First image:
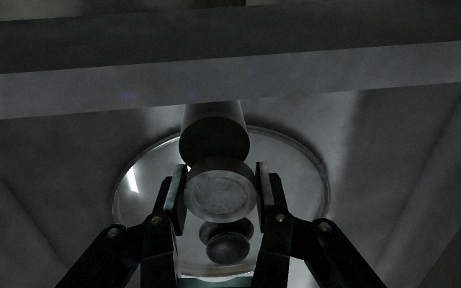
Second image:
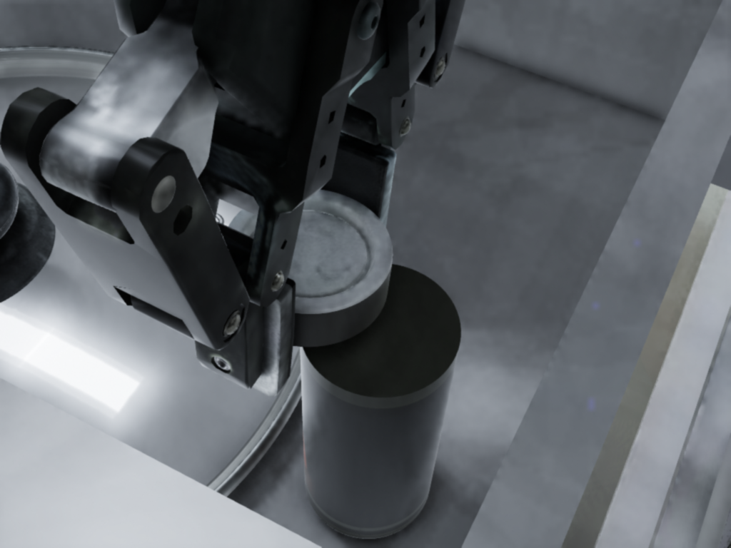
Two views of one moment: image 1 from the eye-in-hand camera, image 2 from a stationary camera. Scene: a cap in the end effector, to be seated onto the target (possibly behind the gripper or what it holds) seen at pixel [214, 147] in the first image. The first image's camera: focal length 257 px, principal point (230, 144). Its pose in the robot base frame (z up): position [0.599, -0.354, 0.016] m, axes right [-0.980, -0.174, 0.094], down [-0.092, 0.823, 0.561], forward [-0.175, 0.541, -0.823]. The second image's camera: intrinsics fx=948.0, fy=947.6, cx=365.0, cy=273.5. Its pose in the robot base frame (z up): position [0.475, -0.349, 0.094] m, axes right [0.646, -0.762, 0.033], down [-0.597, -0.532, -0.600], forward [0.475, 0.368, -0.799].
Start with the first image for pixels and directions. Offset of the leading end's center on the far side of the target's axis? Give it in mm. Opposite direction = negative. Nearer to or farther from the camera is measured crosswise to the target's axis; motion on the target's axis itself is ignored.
20.0
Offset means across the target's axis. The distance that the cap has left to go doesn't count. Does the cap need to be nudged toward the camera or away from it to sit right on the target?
Toward it
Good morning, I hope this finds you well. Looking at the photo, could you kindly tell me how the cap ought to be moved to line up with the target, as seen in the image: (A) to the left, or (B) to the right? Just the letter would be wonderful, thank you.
A
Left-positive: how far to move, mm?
2.0 mm
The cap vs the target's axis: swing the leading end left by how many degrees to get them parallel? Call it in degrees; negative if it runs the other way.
5.8
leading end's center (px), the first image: (221, 183)
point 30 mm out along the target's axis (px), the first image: (217, 184)
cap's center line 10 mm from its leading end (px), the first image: (220, 195)
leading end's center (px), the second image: (306, 282)
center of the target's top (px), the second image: (380, 326)
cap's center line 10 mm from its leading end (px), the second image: (307, 254)
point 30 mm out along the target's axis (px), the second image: (386, 252)
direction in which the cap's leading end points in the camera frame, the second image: [-0.08, 0.67, 0.74]
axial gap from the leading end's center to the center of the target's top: 7.9 mm
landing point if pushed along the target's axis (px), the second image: (307, 300)
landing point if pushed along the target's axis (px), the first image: (220, 174)
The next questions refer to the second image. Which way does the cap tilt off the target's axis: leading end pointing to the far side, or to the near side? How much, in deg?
near side, 5.2°
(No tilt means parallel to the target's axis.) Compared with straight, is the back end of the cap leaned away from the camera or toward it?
Away from the camera
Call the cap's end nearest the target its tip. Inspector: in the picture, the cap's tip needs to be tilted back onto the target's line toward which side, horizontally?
Right
